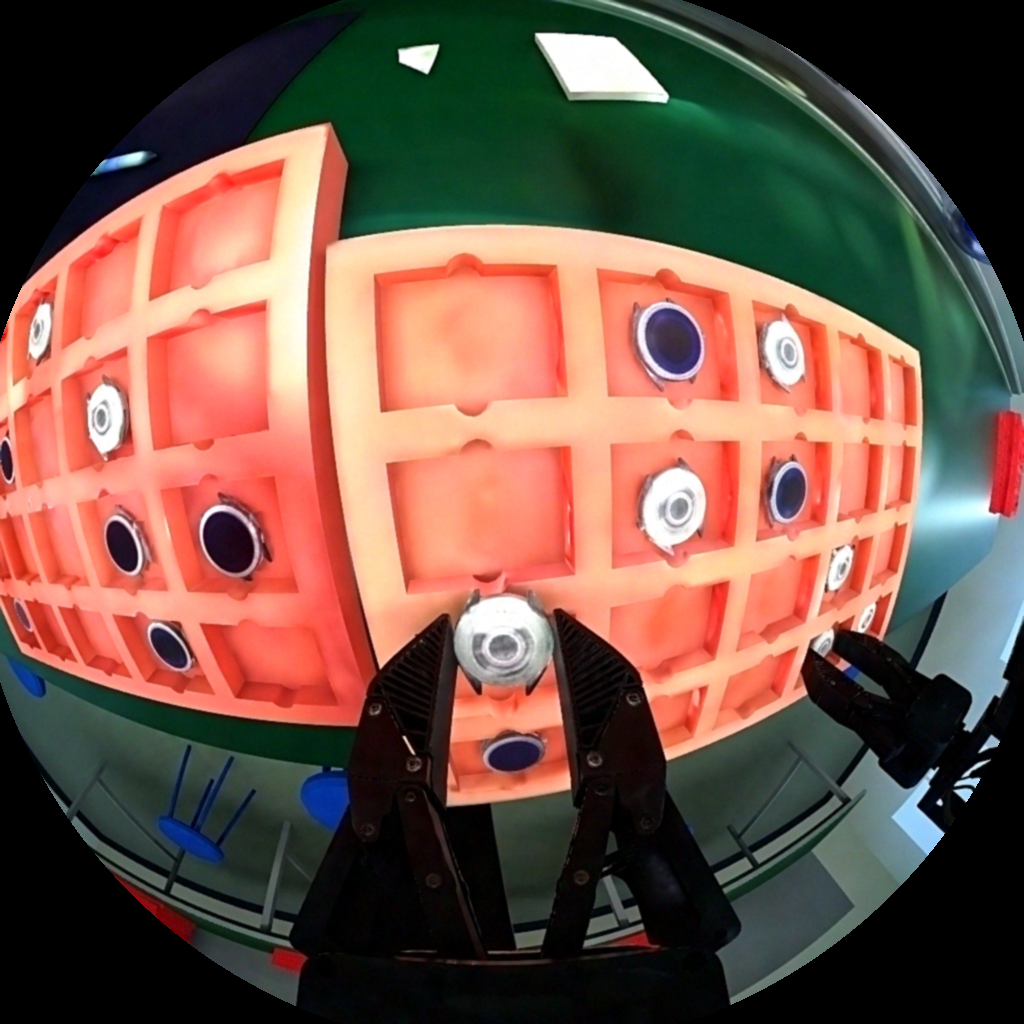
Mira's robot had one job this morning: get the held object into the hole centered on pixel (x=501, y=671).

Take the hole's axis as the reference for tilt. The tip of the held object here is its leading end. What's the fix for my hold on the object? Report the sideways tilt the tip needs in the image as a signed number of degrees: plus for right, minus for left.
-7°
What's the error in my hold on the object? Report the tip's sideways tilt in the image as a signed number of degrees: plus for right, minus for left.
7°
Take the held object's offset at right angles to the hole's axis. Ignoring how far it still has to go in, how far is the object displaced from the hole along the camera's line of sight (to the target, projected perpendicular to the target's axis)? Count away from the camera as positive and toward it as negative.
-33.5 mm
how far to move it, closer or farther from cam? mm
farther, 33.5 mm
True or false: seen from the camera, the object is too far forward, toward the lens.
True
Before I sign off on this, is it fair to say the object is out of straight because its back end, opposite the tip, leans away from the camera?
No
